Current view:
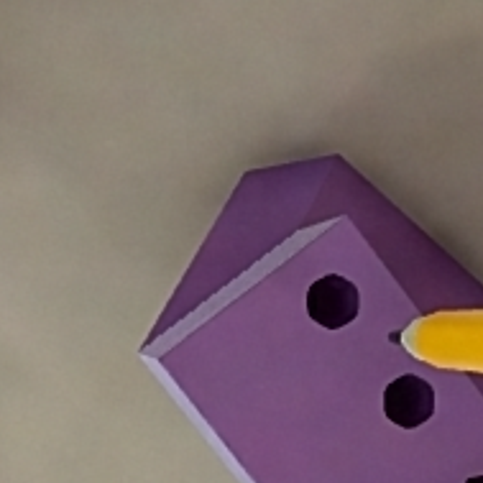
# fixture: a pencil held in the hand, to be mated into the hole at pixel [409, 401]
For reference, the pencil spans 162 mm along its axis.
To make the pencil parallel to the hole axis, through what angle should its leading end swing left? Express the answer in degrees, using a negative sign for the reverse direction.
-1
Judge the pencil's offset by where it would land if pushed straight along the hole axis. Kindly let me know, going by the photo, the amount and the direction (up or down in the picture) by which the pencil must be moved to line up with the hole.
Down, 10.7 mm
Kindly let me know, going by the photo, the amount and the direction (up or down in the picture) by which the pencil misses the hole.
Up, 10.7 mm
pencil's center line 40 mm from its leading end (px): [472, 340]
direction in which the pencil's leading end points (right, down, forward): [-0.30, 0.02, 0.95]
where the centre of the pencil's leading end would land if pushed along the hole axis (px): [362, 335]
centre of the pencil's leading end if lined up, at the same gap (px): [442, 408]
